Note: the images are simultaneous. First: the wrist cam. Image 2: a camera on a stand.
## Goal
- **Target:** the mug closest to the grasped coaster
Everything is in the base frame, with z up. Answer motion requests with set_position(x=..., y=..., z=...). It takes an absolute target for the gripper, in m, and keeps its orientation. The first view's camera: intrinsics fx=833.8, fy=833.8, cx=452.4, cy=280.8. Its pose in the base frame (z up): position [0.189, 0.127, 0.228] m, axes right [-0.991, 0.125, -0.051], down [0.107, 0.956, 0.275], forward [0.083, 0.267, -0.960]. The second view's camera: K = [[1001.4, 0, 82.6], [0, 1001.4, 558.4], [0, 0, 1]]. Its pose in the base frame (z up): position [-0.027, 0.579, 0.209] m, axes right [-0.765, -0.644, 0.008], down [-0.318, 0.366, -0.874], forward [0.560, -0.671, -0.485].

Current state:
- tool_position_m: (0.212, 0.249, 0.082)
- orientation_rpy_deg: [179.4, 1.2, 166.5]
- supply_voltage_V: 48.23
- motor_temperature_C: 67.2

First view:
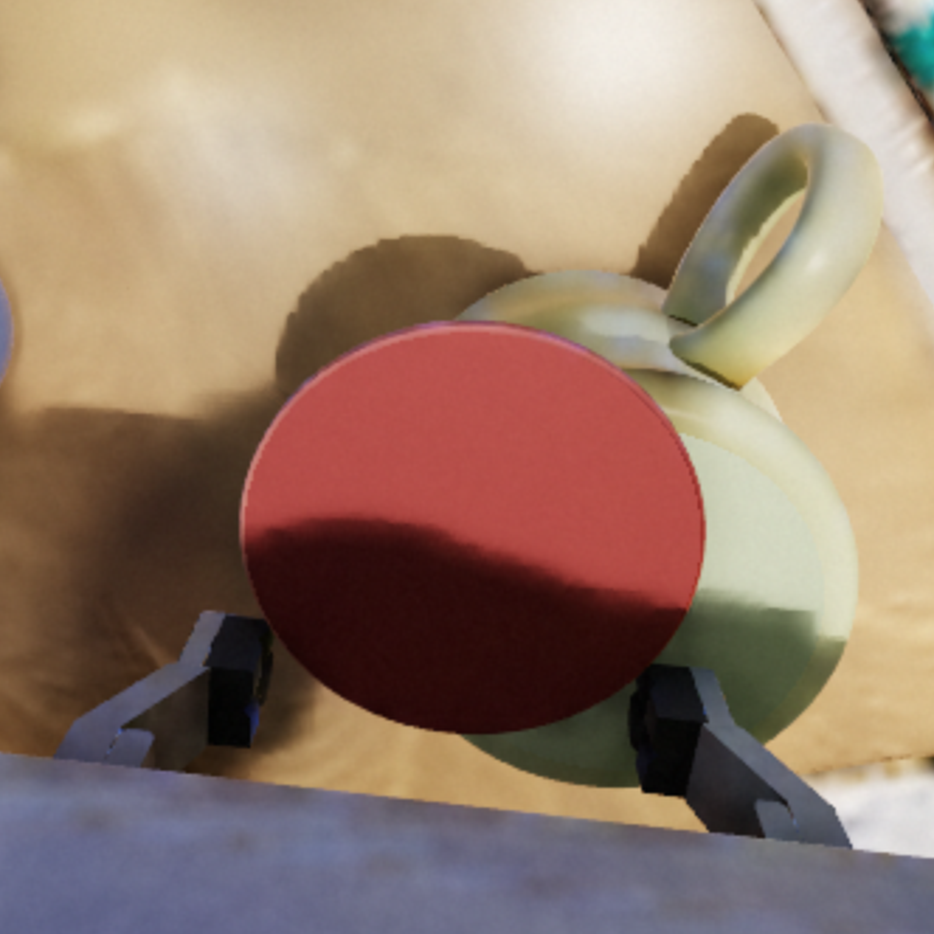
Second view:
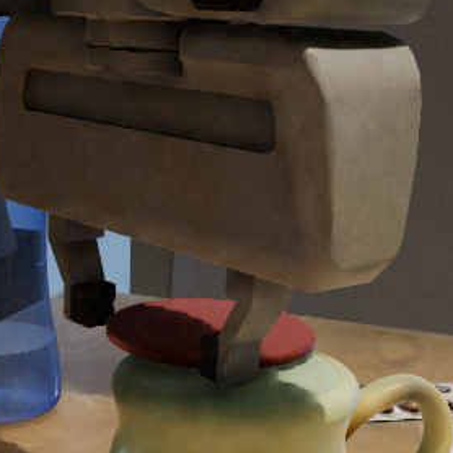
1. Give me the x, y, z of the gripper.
(0.212, 0.249, 0.082)
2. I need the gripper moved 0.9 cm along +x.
set_position(x=0.221, y=0.249, z=0.082)
